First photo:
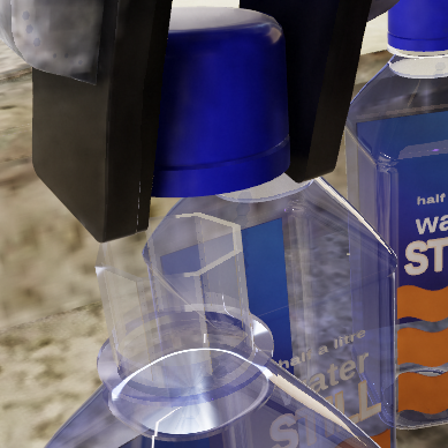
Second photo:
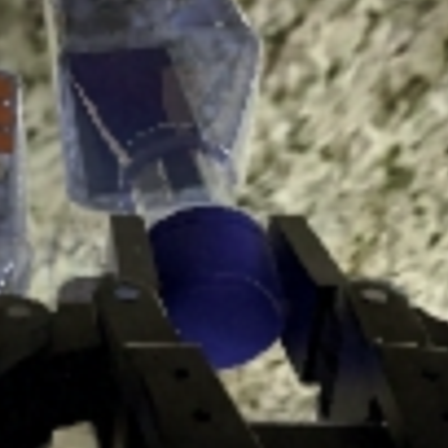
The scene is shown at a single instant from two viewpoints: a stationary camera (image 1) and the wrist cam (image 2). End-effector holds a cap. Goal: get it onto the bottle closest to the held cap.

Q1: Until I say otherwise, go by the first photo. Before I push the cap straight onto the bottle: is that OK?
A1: No. Swing the cap's tail end 3.1° to the left and 3.9° toward the viewer, pivoting on its leading end. Shift the cap 5.1 mm to the left and 4.4 mm away from the viewer. Then push it straight on.
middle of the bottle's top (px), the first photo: (170, 244)
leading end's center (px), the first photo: (190, 164)
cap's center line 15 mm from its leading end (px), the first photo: (183, 68)
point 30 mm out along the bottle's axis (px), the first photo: (144, 70)
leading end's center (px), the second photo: (201, 258)
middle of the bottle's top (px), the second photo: (193, 236)
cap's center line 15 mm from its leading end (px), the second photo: (209, 305)
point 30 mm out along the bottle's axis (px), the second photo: (220, 322)
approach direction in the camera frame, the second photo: [-0.08, -0.67, 0.74]
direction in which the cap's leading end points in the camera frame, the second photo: [0.00, -0.69, 0.72]
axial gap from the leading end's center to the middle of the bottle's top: 15.6 mm
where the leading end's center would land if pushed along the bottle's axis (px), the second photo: (188, 216)
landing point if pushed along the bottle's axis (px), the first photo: (201, 252)
